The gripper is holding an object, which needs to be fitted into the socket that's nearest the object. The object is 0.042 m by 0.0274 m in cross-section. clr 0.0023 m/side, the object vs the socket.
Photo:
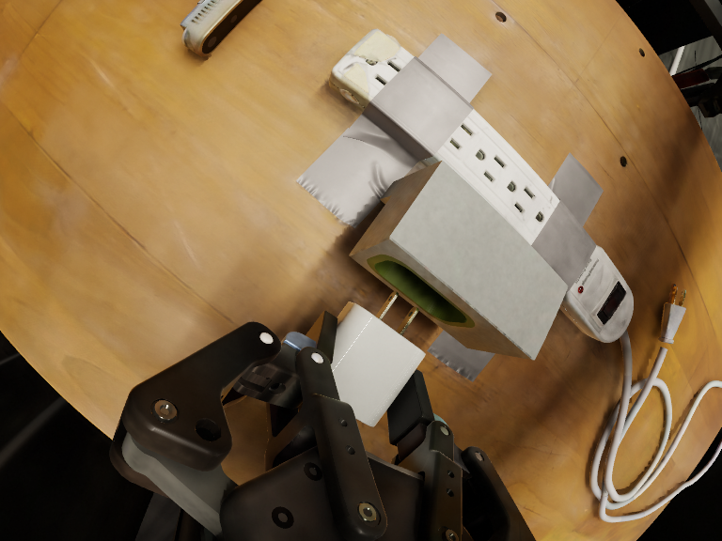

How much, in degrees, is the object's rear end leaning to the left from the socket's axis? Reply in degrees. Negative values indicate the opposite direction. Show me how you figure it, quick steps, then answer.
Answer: Leading end at (406, 299)
50 mm back along its center line: (345, 386)
If it were straight, that would be at (347, 389)
The difference has a component of 3.0 px to the left
At about 2.18 px/mm, that's 3.0 / 2.18 = 1.4 mm
Its rear end leans asin(1.4 / 50) = 2° that way, so its leading end points to the right
=> 2
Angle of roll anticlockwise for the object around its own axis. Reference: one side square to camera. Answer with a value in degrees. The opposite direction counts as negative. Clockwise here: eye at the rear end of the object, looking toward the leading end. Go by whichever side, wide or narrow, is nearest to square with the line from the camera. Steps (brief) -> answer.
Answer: Across its leading end, its midline runs from (395, 291) to (417, 308)
Square to the camera, that would run from (394, 291) to (419, 308)
So it's rolled about 20° clockwise
=> -20
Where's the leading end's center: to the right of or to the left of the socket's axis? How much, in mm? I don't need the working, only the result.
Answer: 3.6 mm left
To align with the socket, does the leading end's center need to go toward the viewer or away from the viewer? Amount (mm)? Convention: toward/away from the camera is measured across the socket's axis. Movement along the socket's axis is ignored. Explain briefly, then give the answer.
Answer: Leading end at (406, 299), socket at (420, 293)
Gap along the axis ≈ 3.6 mm
Pushed straight in, it lands at (410, 293)
Its miss has a component of 5.1 px away from the viewer
Scale that way ≈ 0.59 px/mm
Offset = 5.1 / 0.59 = 8.6 mm
=> 8.6 mm toward
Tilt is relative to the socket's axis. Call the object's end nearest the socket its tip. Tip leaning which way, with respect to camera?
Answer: Toward the camera.
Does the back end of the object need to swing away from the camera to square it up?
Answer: No
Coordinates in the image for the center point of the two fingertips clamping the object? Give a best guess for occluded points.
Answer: (361, 355)
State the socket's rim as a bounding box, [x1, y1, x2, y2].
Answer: [374, 260, 466, 322]
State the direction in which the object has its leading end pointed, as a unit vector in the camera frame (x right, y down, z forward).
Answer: [0.58, -0.80, 0.16]
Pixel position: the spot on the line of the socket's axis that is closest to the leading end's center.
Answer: (415, 300)
